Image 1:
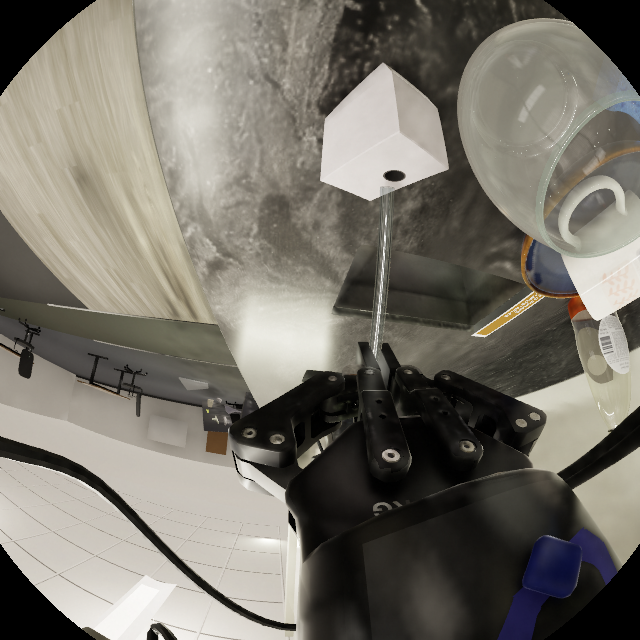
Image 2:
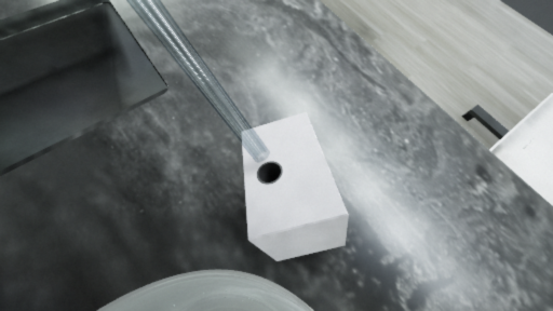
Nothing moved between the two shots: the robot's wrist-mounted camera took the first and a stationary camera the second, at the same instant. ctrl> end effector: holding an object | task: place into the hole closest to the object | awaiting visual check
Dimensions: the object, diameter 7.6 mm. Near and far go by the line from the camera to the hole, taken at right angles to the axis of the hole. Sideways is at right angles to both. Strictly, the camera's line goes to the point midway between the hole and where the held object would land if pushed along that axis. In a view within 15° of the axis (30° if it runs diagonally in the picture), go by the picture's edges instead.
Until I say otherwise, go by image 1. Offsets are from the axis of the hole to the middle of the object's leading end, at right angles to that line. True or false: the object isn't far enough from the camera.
False
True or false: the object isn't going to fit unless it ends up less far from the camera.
True
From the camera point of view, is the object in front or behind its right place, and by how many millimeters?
Behind, 5.0 mm
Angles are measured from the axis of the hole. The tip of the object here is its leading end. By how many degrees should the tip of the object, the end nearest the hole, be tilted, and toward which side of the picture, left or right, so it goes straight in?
4° to the left
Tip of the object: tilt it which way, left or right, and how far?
4° to the left
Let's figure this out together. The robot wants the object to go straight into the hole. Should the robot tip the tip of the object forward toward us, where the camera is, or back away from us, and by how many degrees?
Back away from us, 23 degrees.
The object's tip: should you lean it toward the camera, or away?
away
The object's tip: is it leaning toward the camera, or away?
toward
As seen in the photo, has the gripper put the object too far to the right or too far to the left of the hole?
It has put it too far to the left.
